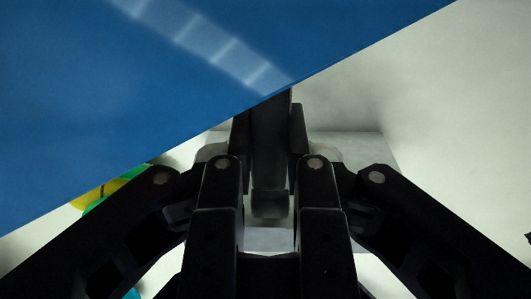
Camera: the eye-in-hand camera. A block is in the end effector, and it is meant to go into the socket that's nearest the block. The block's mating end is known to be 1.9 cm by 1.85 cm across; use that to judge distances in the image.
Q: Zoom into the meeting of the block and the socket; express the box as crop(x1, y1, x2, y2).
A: crop(120, 60, 350, 290)
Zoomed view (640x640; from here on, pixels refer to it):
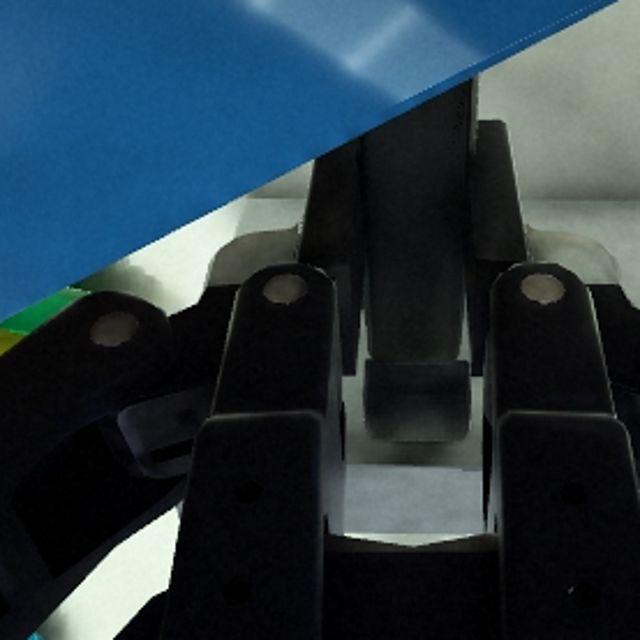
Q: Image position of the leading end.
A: (412, 326)
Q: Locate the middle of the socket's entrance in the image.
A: (416, 398)
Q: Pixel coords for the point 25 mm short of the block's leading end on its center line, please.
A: (412, 240)
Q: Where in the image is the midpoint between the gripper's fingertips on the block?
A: (412, 166)
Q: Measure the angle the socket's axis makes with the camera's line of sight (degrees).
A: 42.0
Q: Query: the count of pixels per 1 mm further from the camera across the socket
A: 3.8
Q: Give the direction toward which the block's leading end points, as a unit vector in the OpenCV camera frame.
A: [0.01, 0.66, 0.75]
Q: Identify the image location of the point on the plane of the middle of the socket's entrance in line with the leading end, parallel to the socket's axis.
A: (413, 375)
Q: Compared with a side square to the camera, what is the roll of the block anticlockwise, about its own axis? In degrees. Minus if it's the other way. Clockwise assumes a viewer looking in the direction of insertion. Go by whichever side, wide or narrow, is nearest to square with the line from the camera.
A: -0.3
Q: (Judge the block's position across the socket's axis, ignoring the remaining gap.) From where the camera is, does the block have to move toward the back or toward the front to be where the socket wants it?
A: front
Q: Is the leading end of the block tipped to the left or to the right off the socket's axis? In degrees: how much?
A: 0.1° left
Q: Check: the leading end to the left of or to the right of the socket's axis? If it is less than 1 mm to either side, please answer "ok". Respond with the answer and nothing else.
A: ok
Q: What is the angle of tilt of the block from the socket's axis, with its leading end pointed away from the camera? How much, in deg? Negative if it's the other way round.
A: 10.7
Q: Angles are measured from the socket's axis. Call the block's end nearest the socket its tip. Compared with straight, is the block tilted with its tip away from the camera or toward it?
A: It's tilted with its tip away from the camera.
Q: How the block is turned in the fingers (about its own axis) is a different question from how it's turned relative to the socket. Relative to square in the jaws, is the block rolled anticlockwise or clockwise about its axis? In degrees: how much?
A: 0.1° clockwise
